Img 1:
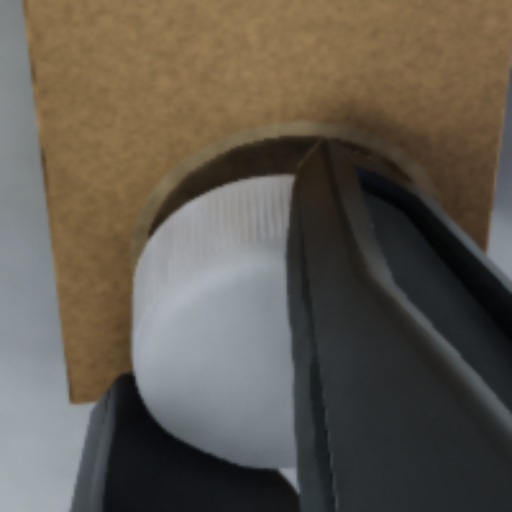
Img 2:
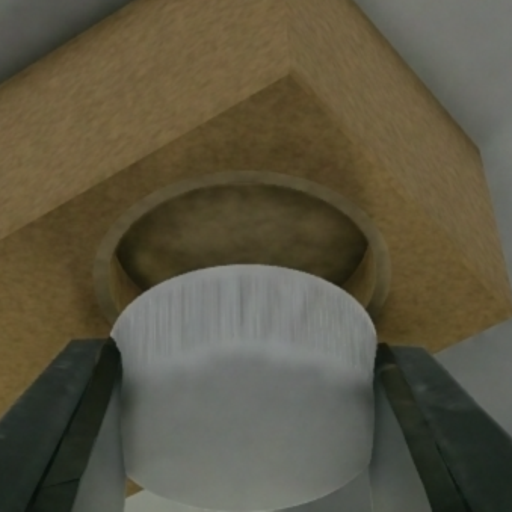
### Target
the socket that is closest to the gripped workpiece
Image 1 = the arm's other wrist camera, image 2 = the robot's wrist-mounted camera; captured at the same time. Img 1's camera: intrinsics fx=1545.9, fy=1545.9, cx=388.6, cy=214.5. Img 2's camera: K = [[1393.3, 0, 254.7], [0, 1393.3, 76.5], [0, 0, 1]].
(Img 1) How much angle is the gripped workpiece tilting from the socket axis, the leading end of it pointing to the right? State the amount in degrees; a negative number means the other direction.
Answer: 3
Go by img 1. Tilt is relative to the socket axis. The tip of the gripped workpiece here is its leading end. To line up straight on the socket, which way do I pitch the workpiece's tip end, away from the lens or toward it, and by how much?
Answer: Toward the lens, 2°
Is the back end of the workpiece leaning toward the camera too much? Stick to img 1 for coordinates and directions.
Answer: Yes
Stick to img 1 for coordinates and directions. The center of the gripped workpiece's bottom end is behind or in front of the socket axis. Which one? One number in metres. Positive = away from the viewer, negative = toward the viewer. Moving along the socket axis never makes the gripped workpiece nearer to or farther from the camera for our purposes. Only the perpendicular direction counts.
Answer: -0.002
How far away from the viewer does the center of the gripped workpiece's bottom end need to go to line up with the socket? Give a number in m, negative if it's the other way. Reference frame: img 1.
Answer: 0.002
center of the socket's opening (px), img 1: (290, 248)
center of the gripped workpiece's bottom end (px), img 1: (280, 290)
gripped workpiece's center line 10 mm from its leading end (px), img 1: (285, 361)
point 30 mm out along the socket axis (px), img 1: (328, 476)
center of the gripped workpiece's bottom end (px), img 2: (242, 349)
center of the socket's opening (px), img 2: (242, 280)
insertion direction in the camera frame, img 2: [-0.03, -0.63, 0.78]
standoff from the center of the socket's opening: 0.008 m
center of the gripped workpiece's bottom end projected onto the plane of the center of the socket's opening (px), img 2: (241, 295)
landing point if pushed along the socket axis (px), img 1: (272, 238)
